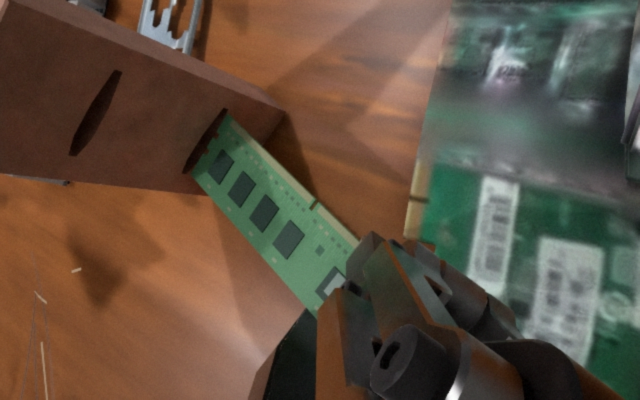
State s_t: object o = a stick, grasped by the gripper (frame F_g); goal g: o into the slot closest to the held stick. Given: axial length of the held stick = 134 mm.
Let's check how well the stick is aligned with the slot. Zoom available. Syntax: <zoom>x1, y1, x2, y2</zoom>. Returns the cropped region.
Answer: <zoom>120, 60, 380, 320</zoom>
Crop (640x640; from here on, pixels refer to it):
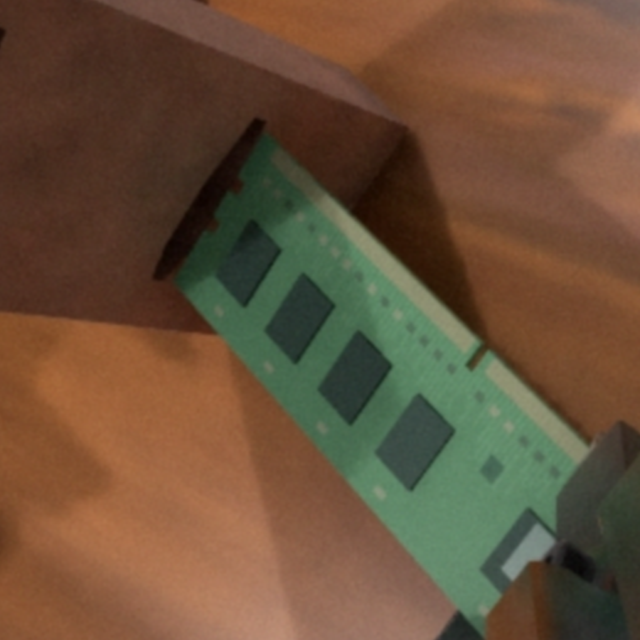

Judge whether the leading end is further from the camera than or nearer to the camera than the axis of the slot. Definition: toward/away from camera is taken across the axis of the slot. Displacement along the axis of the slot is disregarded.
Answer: Further

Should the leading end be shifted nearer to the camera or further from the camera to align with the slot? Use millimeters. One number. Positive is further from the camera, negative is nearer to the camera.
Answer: -1.9

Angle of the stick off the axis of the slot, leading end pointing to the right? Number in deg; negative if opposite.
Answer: -1
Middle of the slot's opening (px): [208, 201]
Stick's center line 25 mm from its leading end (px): [305, 302]
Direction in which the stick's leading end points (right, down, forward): [-0.64, -0.63, 0.44]

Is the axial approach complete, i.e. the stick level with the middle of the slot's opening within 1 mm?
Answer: Yes
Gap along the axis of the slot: 1.0 mm
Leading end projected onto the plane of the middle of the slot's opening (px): [216, 205]
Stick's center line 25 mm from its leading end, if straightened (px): [302, 305]
